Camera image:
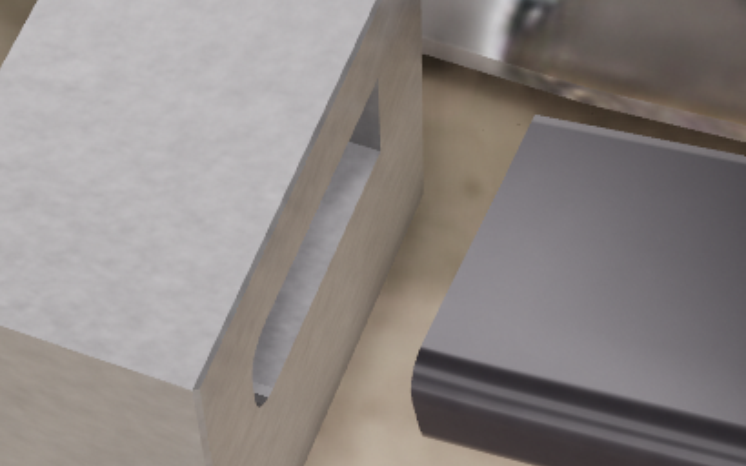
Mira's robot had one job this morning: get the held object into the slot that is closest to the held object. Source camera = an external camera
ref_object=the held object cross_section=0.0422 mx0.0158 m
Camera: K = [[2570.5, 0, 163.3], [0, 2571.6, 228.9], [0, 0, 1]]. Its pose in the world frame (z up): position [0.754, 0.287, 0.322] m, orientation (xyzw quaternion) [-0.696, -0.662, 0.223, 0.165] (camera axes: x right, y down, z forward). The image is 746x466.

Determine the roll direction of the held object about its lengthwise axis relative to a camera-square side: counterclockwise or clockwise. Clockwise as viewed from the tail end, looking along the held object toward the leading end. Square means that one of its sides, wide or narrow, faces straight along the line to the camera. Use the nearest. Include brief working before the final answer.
Across its leading end, its midline runs from x=415, y=416 to x=542, y=155
Square to the camera, that would run from x=442, y=448 to x=520, y=114
So it's rolled about 35° clockwise
Answer: clockwise
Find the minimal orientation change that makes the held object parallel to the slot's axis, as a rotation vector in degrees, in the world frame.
[-10, 5, 1]
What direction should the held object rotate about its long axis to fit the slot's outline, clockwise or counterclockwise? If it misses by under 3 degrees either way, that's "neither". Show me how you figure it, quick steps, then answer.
Across its leading end, its midline runs from x=415, y=416 to x=542, y=155
Matched to the slot, that would run from x=418, y=423 to x=541, y=147
So it's rolled about 4° clockwise
Answer: counterclockwise
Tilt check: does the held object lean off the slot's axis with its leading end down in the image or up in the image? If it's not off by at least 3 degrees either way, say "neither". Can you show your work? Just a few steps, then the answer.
Leading end at x=481, y=281
30 mm back along its center line: x=717, y=336
If it were straight, that would be at x=719, y=356
The difference has a component of 18.7 px up in the image
At about 8.43 px/mm, that's 18.7 / 8.43 = 2.2 mm
Its tail end leans asin(2.2 / 30) = 4° that way, so its leading end points down in the image
Answer: down
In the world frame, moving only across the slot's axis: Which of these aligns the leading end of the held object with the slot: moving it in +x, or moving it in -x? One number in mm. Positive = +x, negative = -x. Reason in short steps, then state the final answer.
Move down in the image ≈ 2.2 mm, along [0.79, -0.37, -0.49]
Move away from the camera ≈ 4.5 mm, along [-0.44, 0.20, -0.87]
x: 2.2 × 0.79 + 4.5 × -0.44 = -0.2 mm
Answer: -0.2
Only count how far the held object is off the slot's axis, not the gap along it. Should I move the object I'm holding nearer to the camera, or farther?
I should move it farther.
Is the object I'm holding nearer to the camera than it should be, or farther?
It's nearer than it should be.
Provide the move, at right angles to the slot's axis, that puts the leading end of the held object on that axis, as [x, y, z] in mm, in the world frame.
[-0.3, 0.1, -5.0]
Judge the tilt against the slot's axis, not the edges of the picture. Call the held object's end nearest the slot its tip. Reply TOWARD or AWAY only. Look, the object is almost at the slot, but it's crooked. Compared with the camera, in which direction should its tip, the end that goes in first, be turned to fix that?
TOWARD
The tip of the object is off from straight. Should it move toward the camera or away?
toward
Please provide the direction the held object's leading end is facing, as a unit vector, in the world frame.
[-0.43, -0.88, -0.19]
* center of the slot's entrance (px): x=318, y=248
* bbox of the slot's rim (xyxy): [249, 78, 380, 421]
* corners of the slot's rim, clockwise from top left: x=377, y=78, x=380, y=151, x=257, y=421, x=249, y=356
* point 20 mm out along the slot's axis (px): x=467, y=295
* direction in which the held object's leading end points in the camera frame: [-0.87, -0.20, 0.44]
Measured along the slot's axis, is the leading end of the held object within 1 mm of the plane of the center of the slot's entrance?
no
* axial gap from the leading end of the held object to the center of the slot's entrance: 21.9 mm
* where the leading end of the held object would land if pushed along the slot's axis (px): x=315, y=229
